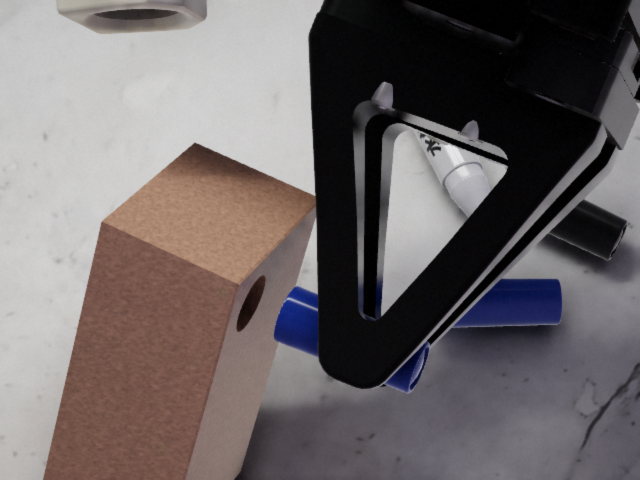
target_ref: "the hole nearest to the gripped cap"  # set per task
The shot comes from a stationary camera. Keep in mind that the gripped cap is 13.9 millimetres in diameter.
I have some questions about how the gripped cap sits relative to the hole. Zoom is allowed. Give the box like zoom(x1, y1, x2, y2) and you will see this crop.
zoom(160, 170, 470, 480)
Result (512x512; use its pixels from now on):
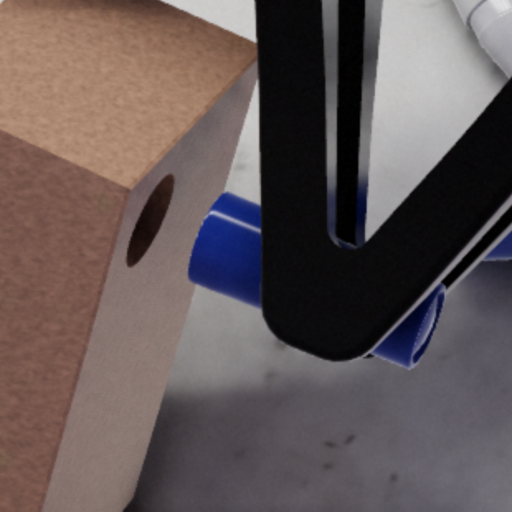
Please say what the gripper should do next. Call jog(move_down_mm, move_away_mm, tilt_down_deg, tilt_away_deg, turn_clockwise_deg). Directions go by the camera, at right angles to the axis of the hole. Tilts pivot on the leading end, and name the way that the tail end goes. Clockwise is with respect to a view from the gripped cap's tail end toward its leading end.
jog(1.4, -1.2, 2, 2, 0)
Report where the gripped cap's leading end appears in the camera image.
[209, 236]
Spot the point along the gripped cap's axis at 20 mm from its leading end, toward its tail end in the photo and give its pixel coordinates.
[336, 289]
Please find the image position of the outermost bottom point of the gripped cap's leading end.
[190, 281]
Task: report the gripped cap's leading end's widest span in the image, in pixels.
97 px
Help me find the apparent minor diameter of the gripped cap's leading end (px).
23 px
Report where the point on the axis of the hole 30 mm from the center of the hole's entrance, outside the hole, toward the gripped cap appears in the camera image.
[339, 308]
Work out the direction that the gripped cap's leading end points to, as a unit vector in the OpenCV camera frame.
[-0.90, -0.36, 0.24]
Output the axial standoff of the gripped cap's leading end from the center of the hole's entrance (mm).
8.5 mm
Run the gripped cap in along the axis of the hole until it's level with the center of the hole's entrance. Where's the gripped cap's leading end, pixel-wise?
[156, 212]
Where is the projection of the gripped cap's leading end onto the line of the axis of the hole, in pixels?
[203, 245]
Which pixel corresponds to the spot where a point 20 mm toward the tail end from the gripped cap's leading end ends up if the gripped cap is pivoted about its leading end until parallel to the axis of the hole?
[335, 294]
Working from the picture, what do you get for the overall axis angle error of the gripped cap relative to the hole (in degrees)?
2.7°
